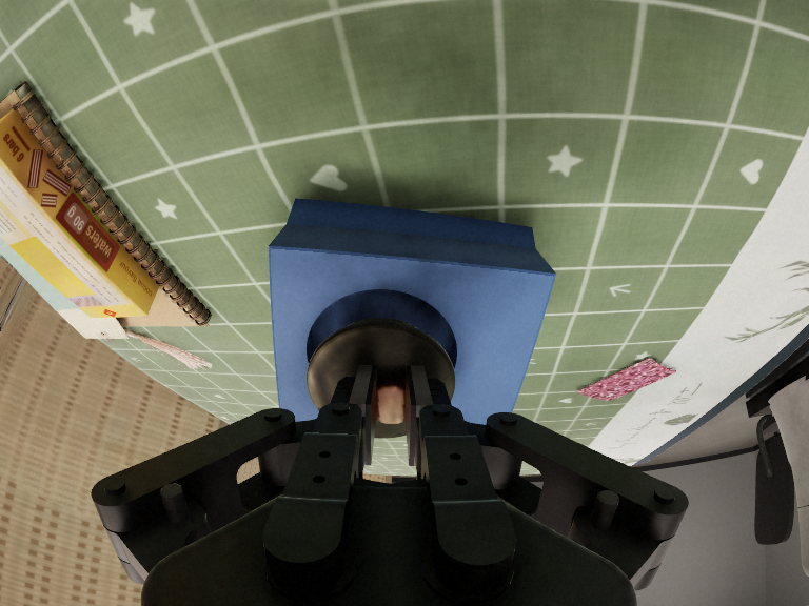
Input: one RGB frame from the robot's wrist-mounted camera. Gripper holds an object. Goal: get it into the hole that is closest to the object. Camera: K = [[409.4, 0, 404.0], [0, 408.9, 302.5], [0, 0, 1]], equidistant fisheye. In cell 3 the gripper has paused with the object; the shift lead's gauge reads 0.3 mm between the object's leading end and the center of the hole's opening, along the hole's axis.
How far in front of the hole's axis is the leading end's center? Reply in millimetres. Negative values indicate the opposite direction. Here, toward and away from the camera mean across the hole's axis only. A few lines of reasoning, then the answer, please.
Leading end at [381, 366], hole at [381, 357]
Gap along the axis ≈ 0.3 mm
Pushed straight in, it lands at [381, 366]
Its miss has a component of 8.9 px away from the viewer
Scale that way ≈ 1.91 px/mm
Offset = 8.9 / 1.91 = 4.7 mm
Final answer: -4.7

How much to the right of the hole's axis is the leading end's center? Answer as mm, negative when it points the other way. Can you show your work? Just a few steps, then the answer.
Leading end at [381, 366], hole at [381, 357]
Gap along the axis ≈ 0.3 mm
Pushed straight in, it lands at [381, 366]
Its miss has a component of 0.7 px to the right
Scale that way ≈ 2.39 px/mm
Offset = 0.7 / 2.39 = 0.3 mm
Final answer: +0.3

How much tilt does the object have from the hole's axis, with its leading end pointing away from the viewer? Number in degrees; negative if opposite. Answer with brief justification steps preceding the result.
If it were straight, the object would be seen about 37° from end-on
It's seen about 37° from end-on
Its tail end leans 37 - 37 = 0°
Final answer: 0

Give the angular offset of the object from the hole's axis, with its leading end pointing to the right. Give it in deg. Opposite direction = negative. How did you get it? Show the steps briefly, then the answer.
Leading end at [381, 366]
20 mm back along its center line: [380, 398]
If it were straight, that would be at [379, 398]
The difference has a component of 0.3 px to the right
At about 2.62 px/mm, that's 0.3 / 2.62 = 0.1 mm
Its tail end leans asin(0.1 / 20) = 0° that way
Final answer: 0

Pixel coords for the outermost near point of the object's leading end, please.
[384, 316]

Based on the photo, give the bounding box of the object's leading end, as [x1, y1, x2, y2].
[324, 316, 439, 409]

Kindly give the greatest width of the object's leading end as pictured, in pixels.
116 px

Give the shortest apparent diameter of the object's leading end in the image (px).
92 px

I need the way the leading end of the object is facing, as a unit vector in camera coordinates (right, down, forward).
[-0.02, -0.48, 0.88]

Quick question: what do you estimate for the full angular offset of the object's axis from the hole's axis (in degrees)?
0°
